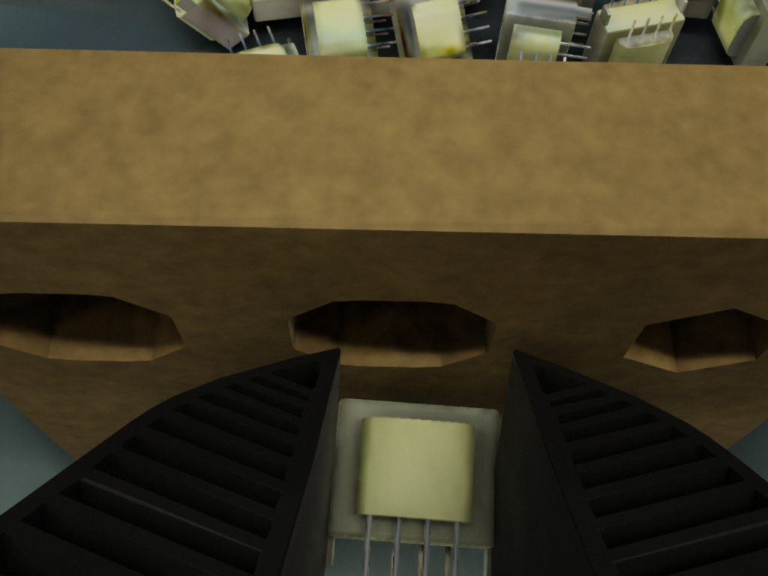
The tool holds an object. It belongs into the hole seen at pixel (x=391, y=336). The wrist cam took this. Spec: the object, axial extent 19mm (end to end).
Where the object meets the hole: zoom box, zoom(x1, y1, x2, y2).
zoom(160, 116, 620, 576)
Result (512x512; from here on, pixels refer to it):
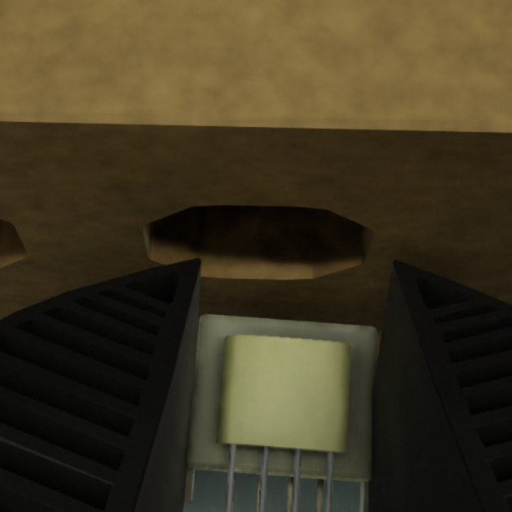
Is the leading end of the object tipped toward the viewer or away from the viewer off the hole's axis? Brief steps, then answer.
If it were straight, the object would be seen about 71° from end-on
It's seen about 80° from end-on
Its rear end leans 80 - 71 = 9° away from the viewer, so its leading end points toward the viewer
Final answer: Toward
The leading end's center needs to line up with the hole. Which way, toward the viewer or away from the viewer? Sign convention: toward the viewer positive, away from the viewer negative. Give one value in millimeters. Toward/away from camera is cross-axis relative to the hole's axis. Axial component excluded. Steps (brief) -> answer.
Leading end at (287, 324), hole at (257, 245)
Gap along the axis ≈ 3.5 mm
Pushed straight in, it lands at (287, 292)
Its miss has a component of 46.6 px away from the viewer
Scale that way ≈ 3.93 px/mm
Offset = 46.6 / 3.93 = 11.9 mm
Final answer: 11.9
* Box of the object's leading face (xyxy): [199, 312, 378, 336]
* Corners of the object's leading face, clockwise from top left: (199, 312), (378, 325), (369, 336), (202, 323)
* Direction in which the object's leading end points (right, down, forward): [0.07, -0.95, 0.30]
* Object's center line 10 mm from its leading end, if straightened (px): (287, 423)
